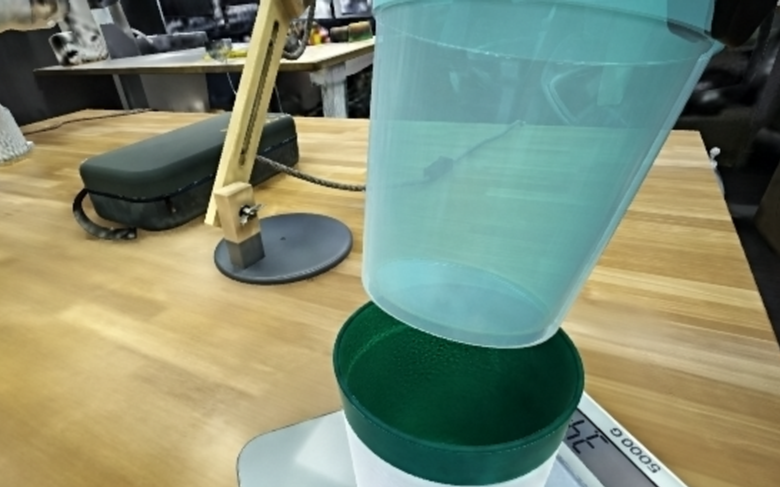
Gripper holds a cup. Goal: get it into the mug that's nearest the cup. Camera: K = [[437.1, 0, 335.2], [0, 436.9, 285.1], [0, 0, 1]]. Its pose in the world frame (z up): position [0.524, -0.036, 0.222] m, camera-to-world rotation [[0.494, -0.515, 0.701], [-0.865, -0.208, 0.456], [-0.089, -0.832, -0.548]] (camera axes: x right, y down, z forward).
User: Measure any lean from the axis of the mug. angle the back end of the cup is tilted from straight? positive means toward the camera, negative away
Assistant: -13°
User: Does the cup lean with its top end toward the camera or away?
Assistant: away
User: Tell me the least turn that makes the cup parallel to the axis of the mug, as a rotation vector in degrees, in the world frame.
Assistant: [-6, -15, 0]
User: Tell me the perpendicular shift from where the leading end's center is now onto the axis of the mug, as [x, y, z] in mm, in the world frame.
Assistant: [-0.1, 0.2, 0.0]
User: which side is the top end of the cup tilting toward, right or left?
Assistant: right
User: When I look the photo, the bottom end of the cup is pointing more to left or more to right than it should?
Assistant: left
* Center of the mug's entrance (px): [450, 347]
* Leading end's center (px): [455, 299]
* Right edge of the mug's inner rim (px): [576, 361]
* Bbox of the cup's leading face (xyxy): [361, 263, 555, 351]
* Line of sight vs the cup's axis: 68°
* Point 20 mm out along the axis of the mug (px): [454, 296]
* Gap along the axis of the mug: 18.9 mm
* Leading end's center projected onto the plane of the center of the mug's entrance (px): [451, 347]
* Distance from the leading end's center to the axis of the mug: 0.2 mm
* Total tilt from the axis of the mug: 16°
